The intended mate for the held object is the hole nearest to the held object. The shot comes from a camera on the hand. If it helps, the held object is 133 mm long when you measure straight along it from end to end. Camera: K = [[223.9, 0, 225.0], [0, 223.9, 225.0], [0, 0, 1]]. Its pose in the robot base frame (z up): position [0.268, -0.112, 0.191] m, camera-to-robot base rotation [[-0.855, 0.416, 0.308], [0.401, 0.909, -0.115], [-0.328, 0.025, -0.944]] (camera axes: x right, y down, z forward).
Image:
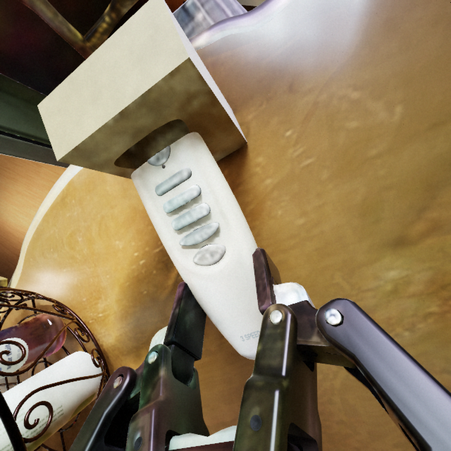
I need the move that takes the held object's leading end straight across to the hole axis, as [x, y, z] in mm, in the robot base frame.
[8.9, 0.0, -6.4]
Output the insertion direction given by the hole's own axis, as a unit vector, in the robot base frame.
[0.00, -1.00, 0.00]
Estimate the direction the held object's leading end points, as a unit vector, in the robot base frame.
[0.02, -0.99, 0.14]
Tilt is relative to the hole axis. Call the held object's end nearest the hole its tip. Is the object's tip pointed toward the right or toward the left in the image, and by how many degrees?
Toward the left, 5°
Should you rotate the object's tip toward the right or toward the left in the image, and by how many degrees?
Toward the right, 5°
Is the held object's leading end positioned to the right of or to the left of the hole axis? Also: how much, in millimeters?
right, 5.1 mm
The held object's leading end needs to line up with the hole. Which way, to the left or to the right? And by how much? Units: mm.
left, 5.1 mm
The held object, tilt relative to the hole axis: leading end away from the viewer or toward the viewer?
toward
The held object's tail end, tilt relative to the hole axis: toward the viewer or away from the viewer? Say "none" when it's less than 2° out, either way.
away
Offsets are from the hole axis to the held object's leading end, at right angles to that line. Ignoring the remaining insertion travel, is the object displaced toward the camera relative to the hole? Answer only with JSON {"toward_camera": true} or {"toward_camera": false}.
{"toward_camera": true}
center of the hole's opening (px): [153, 147]
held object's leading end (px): [166, 155]
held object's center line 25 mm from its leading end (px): [185, 193]
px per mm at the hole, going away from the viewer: 0.9
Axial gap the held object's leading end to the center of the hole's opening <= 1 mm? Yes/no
no
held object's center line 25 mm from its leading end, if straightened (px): [182, 193]
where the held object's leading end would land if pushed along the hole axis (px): [157, 136]
